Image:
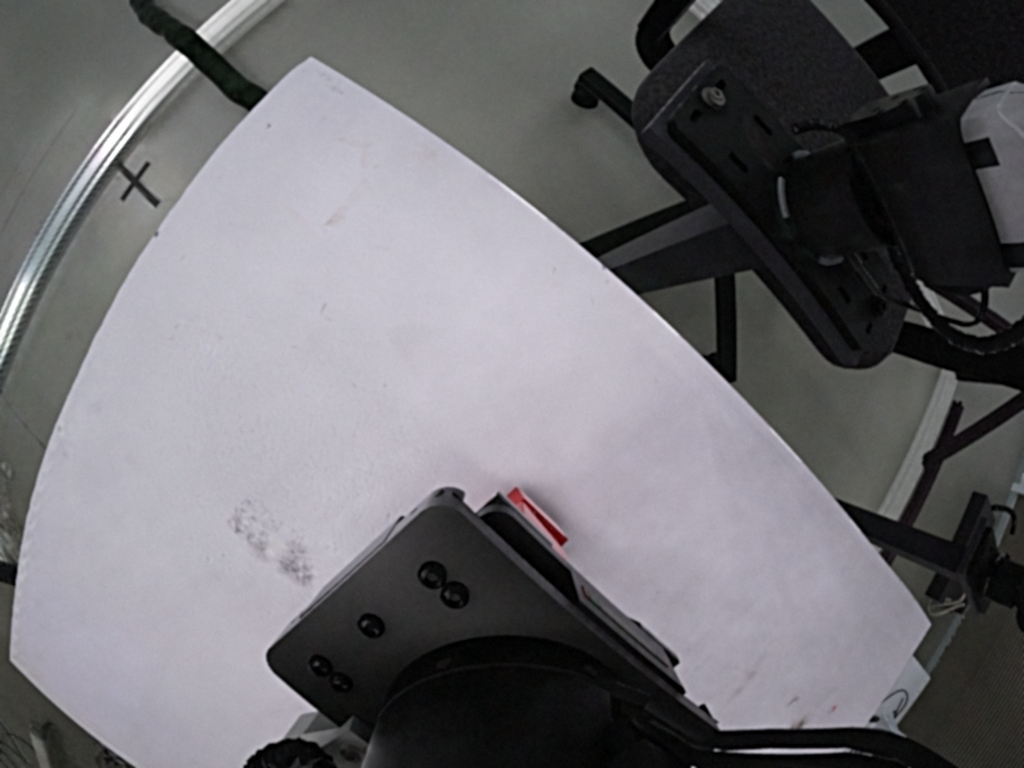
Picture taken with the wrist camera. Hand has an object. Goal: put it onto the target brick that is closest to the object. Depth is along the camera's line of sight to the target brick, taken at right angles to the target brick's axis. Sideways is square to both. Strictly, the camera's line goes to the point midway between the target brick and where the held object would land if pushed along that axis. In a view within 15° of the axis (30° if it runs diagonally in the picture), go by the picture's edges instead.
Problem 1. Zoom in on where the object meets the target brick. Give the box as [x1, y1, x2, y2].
[410, 450, 610, 650]
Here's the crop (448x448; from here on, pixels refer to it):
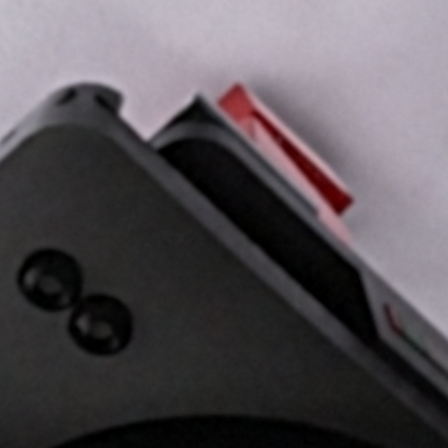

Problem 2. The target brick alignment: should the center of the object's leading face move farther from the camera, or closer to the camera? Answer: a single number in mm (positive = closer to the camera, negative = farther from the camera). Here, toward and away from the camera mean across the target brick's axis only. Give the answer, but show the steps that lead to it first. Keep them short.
Leading end at [236, 218], target brick at [255, 212]
Gap along the axis ≈ 8.4 mm
Pushed straight on, it lands at [228, 201]
Its miss has a component of 21.1 px closer to the camera
Scale that way ≈ 4.37 px/mm
Offset = 21.1 / 4.37 = 4.8 mm
Final answer: -4.8

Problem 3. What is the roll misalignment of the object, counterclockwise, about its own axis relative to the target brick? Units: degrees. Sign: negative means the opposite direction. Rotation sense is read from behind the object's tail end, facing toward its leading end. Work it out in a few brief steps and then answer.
Across its leading end, its midline runs from [173, 261] to [300, 172]
Matched to the target brick, that would run from [178, 267] to [295, 167]
So it's rolled about 6° clockwise
Final answer: -6

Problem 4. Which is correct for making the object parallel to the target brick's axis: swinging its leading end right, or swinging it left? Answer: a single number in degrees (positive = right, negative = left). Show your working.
Leading end at [236, 218]
10 mm back along its center line: [237, 240]
If it were straight, that would be at [246, 240]
The difference has a component of 8.1 px left
At about 5.42 px/mm, that's 8.1 / 5.42 = 1.5 mm
Its tail end leans asin(1.5 / 10) = 9° that way, so its leading end points right
Final answer: -9

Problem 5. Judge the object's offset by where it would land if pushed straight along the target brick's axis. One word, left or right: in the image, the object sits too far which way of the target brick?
left
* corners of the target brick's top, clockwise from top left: [155, 216], [258, 119], [350, 205], [251, 297]
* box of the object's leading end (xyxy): [123, 113, 348, 315]
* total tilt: 10°
